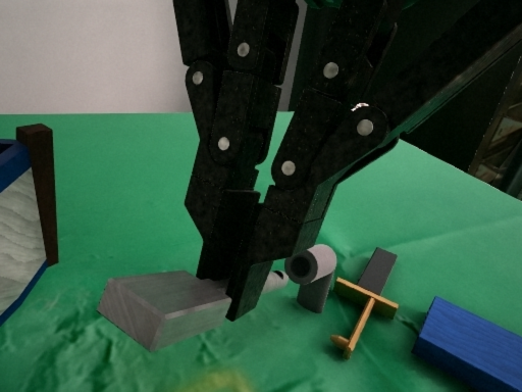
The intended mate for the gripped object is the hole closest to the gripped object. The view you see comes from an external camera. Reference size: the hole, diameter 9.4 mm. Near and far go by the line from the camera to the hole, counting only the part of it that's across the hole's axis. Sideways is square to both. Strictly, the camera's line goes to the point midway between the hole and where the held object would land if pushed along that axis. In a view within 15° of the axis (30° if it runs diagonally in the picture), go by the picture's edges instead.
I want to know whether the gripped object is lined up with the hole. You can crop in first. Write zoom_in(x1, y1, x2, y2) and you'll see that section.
zoom_in(220, 220, 330, 330)
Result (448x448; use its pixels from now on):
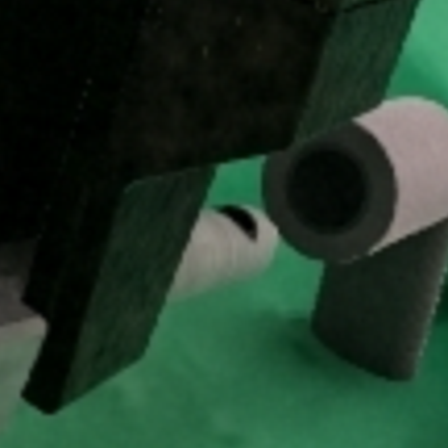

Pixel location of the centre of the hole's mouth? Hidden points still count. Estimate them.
(327, 188)

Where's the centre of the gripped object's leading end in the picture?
(266, 235)

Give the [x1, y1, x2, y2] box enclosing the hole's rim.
[291, 149, 364, 227]

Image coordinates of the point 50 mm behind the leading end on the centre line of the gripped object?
(51, 285)

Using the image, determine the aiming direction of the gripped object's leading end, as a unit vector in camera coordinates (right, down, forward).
[0.42, 0.11, 0.90]

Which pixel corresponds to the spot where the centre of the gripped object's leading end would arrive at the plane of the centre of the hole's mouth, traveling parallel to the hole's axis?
(313, 218)

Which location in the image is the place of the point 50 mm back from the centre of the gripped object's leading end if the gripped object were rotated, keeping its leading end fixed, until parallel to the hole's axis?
(38, 319)

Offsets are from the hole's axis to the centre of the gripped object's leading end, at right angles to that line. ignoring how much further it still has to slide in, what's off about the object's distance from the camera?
it's too far

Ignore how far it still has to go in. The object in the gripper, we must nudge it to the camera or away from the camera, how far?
To the camera, 3 mm.

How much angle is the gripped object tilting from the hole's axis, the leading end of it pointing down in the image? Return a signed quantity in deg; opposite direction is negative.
+2.6

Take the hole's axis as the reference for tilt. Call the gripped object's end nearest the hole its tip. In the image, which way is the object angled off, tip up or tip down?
Tip down

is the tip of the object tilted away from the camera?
yes

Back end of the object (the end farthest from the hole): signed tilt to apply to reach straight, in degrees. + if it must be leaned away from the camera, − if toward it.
2.4°
